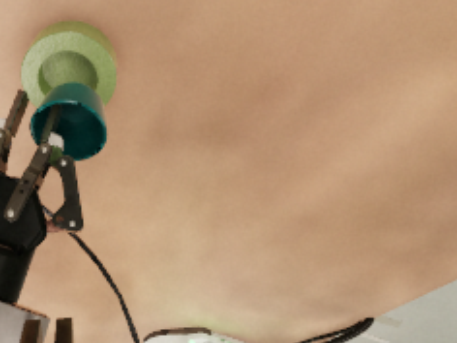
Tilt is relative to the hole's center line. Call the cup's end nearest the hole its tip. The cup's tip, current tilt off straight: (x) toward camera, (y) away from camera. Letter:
x
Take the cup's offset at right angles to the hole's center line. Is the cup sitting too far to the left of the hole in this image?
No
